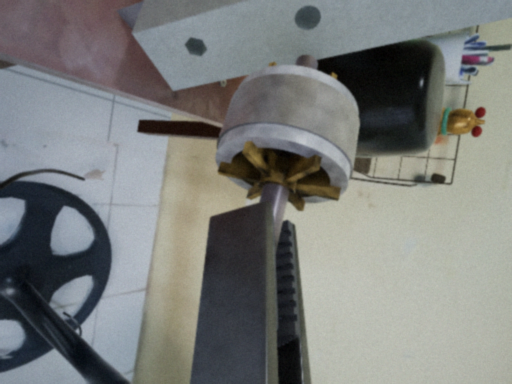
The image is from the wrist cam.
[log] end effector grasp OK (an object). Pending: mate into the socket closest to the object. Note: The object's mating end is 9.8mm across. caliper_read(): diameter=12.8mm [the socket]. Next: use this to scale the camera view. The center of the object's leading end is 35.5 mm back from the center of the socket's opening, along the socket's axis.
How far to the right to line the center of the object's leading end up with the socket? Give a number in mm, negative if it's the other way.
0.7

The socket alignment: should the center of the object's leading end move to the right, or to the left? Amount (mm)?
0.7 mm right

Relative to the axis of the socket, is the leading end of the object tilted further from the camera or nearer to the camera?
nearer

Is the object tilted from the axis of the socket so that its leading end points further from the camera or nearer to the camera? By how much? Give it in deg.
4° nearer

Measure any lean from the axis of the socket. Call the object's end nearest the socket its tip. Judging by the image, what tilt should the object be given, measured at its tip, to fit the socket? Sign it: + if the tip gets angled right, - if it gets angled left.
-11°

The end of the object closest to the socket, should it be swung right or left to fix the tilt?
It should be swung left.

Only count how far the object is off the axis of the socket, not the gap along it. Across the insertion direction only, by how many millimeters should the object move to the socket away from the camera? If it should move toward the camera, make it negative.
+2.2 mm

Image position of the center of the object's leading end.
x=306, y=63

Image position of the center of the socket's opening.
x=307, y=18

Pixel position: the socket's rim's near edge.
x=307, y=5

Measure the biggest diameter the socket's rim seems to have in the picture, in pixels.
27

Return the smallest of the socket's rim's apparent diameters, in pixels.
24

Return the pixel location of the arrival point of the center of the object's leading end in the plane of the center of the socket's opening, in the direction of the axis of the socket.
x=306, y=14
